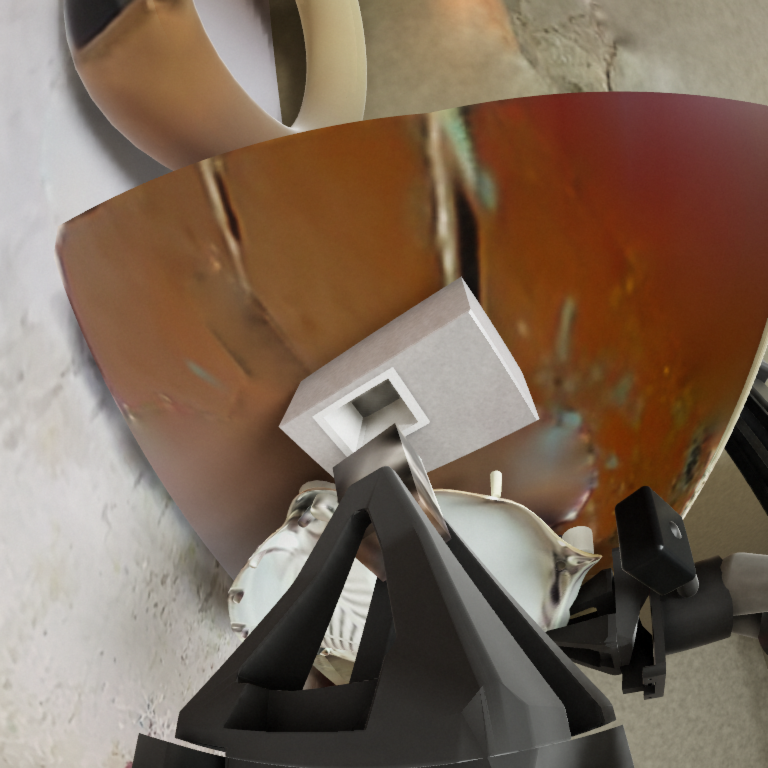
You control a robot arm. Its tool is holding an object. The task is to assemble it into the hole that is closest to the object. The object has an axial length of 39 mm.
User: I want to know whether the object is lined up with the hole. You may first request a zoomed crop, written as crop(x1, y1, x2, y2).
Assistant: crop(310, 330, 530, 550)
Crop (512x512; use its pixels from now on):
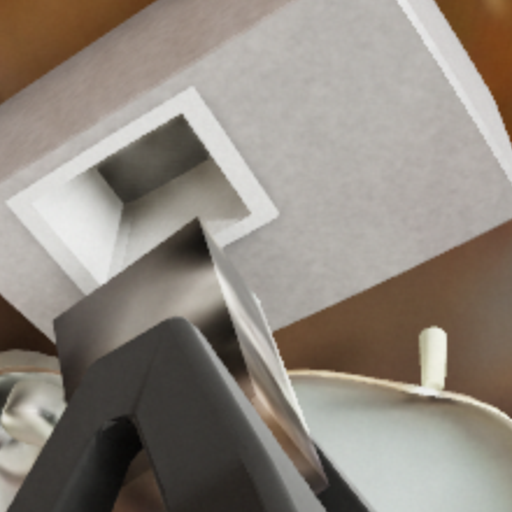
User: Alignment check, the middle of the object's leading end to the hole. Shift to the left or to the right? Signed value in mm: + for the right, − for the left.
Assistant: -4.9
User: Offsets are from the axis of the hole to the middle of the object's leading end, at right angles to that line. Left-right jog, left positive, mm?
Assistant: 4.9 mm
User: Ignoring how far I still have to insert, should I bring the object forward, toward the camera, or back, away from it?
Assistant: I should bring it forward.
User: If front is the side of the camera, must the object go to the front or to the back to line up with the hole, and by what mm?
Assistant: To the front, 4.7 mm.
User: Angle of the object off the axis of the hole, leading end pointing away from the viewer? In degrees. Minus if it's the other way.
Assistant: 12
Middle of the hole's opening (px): (140, 209)
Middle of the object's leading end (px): (156, 310)
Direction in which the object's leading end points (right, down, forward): [-0.11, -0.39, 0.91]
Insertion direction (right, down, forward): [0.10, -0.55, 0.83]
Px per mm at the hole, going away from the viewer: 4.9
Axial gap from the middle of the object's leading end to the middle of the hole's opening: 16.6 mm
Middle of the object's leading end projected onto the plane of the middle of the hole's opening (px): (167, 237)
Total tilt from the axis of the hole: 16 deg
